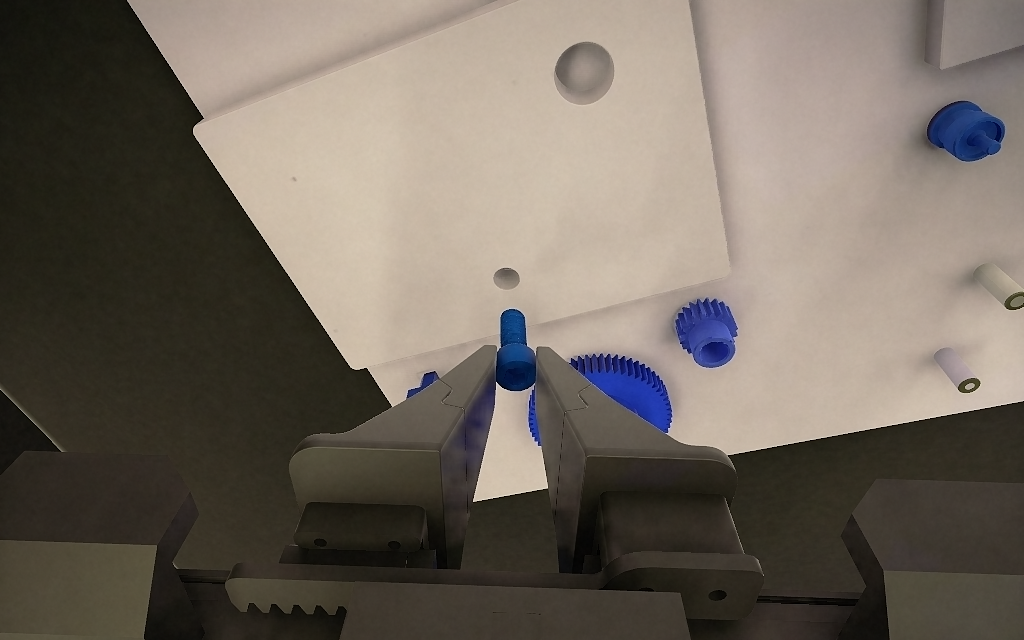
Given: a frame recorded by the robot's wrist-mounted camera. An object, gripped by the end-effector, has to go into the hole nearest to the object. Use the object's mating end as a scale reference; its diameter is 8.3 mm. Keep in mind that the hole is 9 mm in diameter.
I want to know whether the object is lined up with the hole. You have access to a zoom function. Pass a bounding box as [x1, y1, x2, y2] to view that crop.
[440, 230, 600, 390]
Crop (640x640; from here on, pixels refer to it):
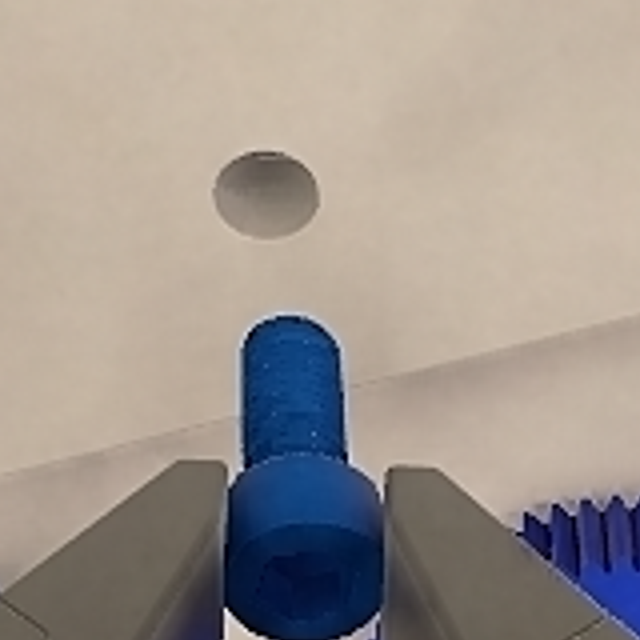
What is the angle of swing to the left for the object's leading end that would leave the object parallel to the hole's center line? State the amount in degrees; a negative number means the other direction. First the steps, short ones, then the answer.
Leading end at x=290, y=353
20 mm back along its center line: x=299, y=512
If it were straight, that would be at x=280, y=512
The difference has a component of 19.8 px to the right
At about 13.16 px/mm, that's 19.8 / 13.16 = 1.5 mm
Its tail end leans asin(1.5 / 20) = 4° that way, so its leading end points to the left
Answer: -4
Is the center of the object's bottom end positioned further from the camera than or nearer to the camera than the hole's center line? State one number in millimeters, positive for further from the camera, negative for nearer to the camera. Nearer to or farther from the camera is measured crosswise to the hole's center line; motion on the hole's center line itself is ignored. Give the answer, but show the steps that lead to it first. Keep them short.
Leading end at x=290, y=353, hole at x=266, y=197
Gap along the axis ≈ 21.2 mm
Pushed straight in, it lands at x=300, y=210
Its miss has a component of 10.9 px further from the camera
Scale that way ≈ 9.32 px/mm
Offset = 10.9 / 9.32 = 1.2 mm
Answer: +1.2
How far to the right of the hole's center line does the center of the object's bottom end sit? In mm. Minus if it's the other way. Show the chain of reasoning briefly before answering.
Leading end at x=290, y=353, hole at x=266, y=197
Gap along the axis ≈ 21.2 mm
Pushed straight in, it lands at x=300, y=210
Its miss has a component of 35.2 px to the right
Scale that way ≈ 11.18 px/mm
Offset = 35.2 / 11.18 = 3.1 mm
Answer: +3.1
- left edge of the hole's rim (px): x=214, y=193
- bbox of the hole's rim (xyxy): [215, 153, 317, 239]
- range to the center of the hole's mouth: 21.5 cm
